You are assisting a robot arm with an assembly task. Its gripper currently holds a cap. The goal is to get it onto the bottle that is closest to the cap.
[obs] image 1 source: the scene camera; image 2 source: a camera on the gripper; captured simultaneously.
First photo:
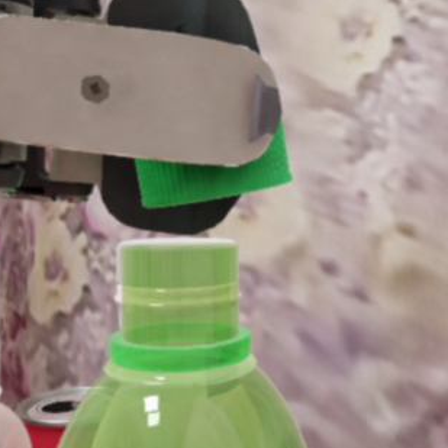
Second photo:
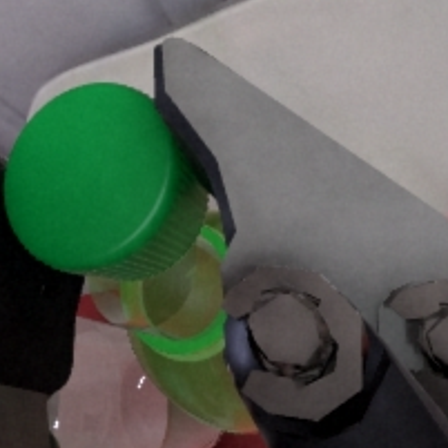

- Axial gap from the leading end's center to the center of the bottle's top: 3.04 cm
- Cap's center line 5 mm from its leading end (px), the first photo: [214, 170]
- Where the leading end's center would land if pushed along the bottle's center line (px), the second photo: [186, 239]
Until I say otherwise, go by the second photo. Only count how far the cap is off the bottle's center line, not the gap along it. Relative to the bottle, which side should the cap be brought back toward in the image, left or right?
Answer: Left
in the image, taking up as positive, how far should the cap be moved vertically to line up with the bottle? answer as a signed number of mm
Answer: -9.7 mm
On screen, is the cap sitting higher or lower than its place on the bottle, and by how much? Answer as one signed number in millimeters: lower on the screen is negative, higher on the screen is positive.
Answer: +9.7 mm
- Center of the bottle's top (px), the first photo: [181, 333]
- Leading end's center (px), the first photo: [218, 194]
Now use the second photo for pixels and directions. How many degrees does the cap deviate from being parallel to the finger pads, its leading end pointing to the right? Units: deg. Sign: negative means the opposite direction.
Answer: 0
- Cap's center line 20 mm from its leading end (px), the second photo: [82, 166]
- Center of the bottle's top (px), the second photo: [174, 281]
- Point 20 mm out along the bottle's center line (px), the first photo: [180, 242]
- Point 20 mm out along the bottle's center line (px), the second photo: [137, 261]
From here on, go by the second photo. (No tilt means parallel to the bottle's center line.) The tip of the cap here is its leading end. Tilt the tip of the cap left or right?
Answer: Right
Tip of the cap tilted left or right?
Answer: Left
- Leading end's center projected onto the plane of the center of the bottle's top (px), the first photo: [220, 338]
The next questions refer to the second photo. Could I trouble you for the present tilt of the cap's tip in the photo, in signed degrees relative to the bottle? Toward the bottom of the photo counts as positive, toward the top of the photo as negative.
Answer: -9°
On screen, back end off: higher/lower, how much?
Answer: Lower, 9°
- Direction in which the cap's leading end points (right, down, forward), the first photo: [0.17, 0.98, 0.12]
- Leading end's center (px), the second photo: [130, 196]
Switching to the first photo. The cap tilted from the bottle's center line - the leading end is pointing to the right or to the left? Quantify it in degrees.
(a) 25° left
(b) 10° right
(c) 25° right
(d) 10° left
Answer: b
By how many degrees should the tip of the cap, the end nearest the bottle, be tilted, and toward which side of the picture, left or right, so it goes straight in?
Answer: 10° to the left
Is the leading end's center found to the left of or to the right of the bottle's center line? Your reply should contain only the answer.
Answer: Right
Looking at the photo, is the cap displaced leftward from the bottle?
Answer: No
